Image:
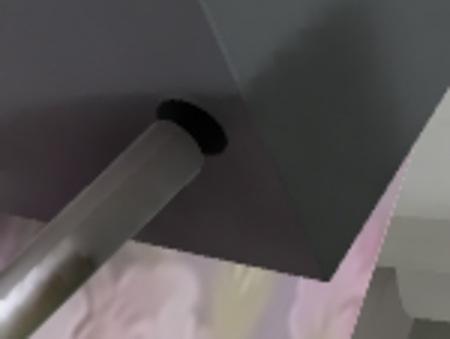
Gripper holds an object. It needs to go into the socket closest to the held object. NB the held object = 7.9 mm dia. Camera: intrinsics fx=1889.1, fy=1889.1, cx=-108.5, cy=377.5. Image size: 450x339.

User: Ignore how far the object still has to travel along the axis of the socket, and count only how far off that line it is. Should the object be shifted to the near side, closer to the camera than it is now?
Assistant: Yes
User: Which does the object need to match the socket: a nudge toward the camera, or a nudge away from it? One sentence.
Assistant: It needs a nudge toward the camera.
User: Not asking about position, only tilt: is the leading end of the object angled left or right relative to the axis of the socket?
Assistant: right
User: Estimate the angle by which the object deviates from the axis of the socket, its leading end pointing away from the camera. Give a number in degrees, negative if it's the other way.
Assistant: -0.1
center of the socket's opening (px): (191, 127)
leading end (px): (178, 145)
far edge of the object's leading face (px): (169, 159)
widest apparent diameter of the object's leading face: 65 px
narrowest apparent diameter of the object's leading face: 32 px
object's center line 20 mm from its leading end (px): (69, 251)
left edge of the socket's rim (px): (157, 105)
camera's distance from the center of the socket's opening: 23.1 cm
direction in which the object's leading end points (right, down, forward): [0.69, -0.66, 0.32]
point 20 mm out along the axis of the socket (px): (107, 252)
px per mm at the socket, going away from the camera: 4.3
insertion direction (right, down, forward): [0.54, -0.77, 0.33]
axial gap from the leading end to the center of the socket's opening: 2 mm
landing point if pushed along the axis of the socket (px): (186, 134)
